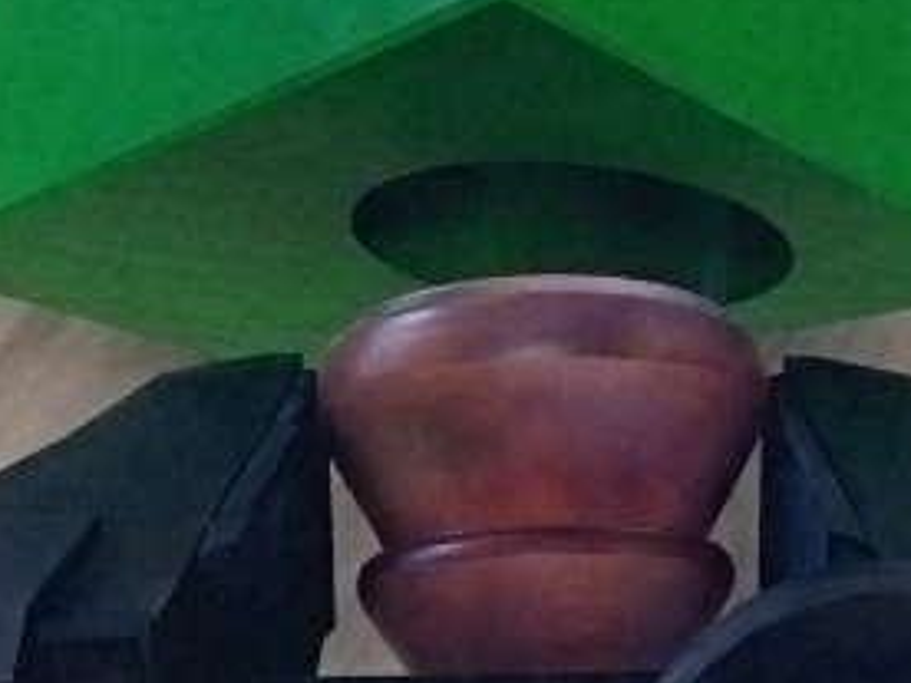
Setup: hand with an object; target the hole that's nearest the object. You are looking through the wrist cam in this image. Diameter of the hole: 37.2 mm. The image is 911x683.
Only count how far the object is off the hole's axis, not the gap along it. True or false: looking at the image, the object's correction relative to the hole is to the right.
True
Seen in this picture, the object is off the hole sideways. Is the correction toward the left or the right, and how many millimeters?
Toward the right, 2 mm
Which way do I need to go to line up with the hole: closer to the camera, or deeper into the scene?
Deeper into the scene.
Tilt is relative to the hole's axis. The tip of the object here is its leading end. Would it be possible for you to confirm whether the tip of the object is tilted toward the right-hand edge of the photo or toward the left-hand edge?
It is tilted toward the left-hand edge.
